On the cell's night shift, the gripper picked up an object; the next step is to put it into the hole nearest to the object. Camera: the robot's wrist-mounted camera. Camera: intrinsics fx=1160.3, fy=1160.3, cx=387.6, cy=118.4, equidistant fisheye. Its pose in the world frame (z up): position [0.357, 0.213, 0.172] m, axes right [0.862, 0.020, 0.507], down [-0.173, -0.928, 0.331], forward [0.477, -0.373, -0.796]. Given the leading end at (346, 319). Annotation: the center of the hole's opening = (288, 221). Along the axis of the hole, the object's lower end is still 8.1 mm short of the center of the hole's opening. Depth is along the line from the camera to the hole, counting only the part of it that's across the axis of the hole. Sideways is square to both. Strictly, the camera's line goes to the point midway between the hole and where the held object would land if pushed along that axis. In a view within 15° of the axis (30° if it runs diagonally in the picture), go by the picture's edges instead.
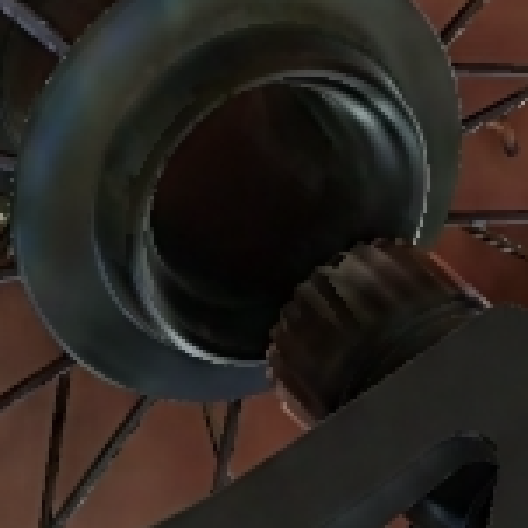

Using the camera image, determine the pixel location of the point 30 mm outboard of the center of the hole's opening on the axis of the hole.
(430, 350)
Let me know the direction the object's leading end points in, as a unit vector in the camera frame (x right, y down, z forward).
[-0.60, -0.45, 0.66]
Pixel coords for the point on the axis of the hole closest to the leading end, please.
(321, 251)
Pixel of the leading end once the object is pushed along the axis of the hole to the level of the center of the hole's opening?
(313, 287)
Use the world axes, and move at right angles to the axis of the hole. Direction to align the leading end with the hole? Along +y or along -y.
+y
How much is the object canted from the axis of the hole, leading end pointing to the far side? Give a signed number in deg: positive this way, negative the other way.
-11
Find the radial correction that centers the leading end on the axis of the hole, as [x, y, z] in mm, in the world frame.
[-3.1, 9.4, 0.0]
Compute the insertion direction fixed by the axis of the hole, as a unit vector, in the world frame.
[0.00, 0.00, -1.00]
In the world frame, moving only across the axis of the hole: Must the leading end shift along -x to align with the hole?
Yes
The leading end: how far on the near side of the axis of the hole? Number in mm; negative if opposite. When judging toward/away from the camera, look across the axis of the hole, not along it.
-9.3
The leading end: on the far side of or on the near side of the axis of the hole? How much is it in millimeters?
Far side, 9.3 mm
